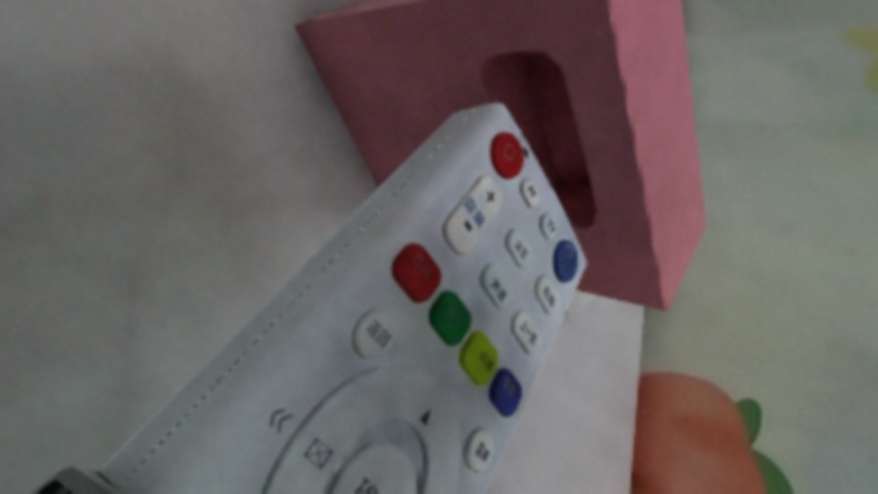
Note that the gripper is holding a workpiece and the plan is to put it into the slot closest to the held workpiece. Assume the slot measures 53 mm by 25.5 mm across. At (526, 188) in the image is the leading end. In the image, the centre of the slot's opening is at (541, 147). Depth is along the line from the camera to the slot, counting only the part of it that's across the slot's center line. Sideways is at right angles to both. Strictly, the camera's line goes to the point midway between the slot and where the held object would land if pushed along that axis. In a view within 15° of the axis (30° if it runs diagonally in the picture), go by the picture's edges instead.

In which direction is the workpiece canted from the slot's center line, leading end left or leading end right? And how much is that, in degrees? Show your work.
Leading end at (526, 188)
50 mm back along its center line: (406, 370)
If it were straight, that would be at (375, 348)
The difference has a component of 36.7 px right
At about 5.76 px/mm, that's 36.7 / 5.76 = 6.4 mm
Its rear end leans asin(6.4 / 50) = 7° that way, so its leading end points left
Answer: Left, 7°
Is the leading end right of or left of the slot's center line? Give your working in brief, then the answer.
Leading end at (526, 188), slot at (541, 147)
Gap along the axis ≈ 16.0 mm
Pushed straight in, it lands at (557, 154)
Its miss has a component of 16.6 px right
Scale that way ≈ 3.75 px/mm
Offset = 16.6 / 3.75 = 4.4 mm
Answer: Right
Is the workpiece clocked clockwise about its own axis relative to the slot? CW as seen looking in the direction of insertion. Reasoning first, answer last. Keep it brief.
Across its leading end, its midline runs from (479, 104) to (564, 257)
Matched to the slot, that would run from (492, 102) to (553, 256)
So it's rolled about 8° counterclockwise
Answer: No
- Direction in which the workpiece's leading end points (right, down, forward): [0.39, -0.62, 0.68]
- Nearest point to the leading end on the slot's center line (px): (508, 180)
